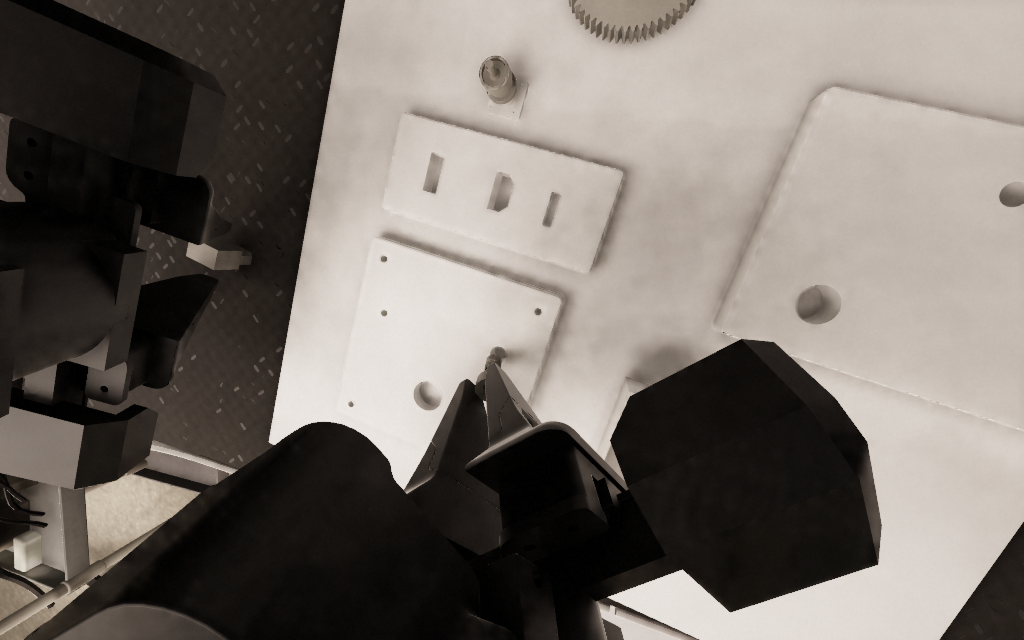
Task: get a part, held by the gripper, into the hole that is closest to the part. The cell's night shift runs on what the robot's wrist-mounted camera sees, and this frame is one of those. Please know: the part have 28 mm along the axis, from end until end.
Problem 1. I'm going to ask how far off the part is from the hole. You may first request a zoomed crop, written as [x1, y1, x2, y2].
[450, 300, 550, 400]
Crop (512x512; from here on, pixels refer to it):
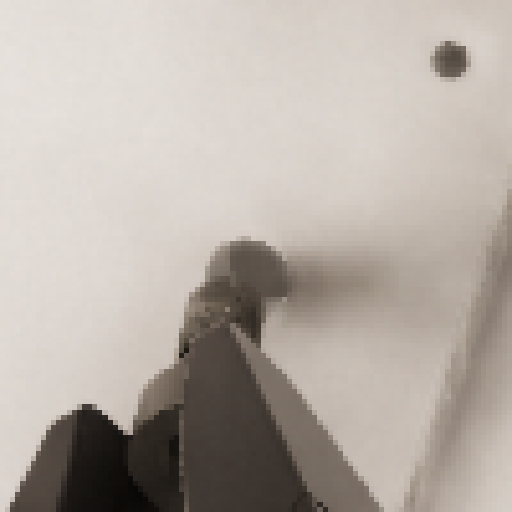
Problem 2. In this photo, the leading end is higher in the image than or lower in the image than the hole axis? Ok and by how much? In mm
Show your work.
Leading end at x=225, y=310, hole at x=247, y=280
Gap along the axis ≈ 3.9 mm
Pushed straight in, it lands at x=235, y=300
Its miss has a component of 21.0 px down in the image
Scale that way ≈ 9.27 px/mm
Offset = 21.0 / 9.27 = 2.3 mm
Answer: lower, 2.3 mm
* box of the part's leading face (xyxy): [186, 274, 265, 344]
